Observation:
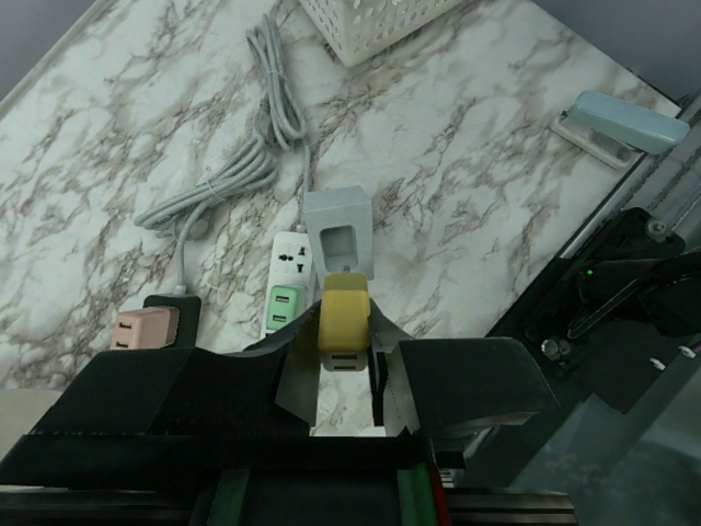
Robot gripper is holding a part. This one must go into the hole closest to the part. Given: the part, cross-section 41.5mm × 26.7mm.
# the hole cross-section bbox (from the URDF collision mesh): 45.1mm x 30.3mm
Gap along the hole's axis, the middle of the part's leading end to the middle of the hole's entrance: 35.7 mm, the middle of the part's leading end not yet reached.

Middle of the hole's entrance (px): (339, 250)
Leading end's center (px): (345, 271)

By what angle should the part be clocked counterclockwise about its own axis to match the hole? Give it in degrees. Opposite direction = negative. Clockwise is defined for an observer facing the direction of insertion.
6

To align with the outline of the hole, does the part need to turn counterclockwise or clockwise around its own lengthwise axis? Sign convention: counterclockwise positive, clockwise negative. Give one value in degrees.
6

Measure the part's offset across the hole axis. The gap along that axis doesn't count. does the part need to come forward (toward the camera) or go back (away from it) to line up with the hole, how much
back, 3.6 mm

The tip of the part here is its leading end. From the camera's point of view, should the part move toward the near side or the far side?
Toward the far side.
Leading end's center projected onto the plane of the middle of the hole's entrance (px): (340, 246)
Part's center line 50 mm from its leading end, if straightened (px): (358, 328)

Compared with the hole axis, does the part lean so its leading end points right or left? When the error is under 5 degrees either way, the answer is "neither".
Right

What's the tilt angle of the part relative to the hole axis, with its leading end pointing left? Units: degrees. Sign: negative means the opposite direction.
-10

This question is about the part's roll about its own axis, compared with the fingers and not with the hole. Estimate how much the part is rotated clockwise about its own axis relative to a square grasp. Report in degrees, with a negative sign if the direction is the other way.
6

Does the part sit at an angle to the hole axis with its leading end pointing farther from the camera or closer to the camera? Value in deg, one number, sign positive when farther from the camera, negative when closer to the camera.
-12

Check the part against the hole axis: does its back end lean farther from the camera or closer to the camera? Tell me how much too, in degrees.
Farther, 12 degrees
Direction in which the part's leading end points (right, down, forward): [-0.01, -0.75, 0.66]
